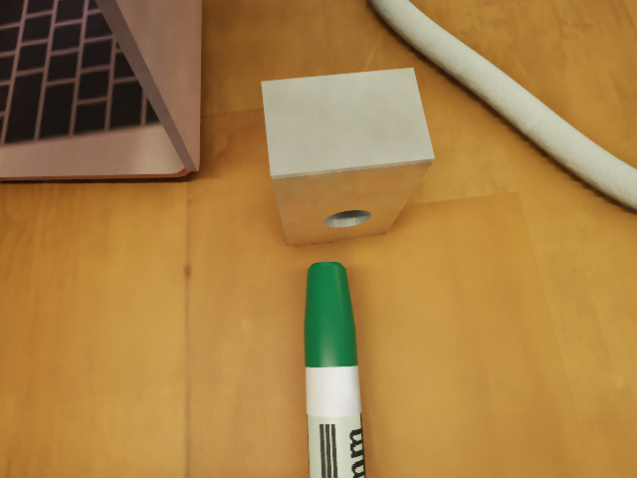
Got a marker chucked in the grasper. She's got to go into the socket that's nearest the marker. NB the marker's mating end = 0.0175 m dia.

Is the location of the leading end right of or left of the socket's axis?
Left
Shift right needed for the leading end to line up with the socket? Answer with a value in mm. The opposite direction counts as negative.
+10
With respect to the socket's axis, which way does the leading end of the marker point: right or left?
Right
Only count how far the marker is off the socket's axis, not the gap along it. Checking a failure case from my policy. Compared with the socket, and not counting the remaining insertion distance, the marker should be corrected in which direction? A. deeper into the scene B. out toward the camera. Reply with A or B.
A
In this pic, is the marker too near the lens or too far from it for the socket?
Too near
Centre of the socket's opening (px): [347, 219]
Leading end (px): [326, 264]
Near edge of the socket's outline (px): [346, 210]
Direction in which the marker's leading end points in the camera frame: [-0.03, -0.96, 0.28]
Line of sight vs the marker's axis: 77.8°
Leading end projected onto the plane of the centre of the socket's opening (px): [320, 218]
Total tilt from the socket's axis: 5.8°
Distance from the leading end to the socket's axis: 11 mm
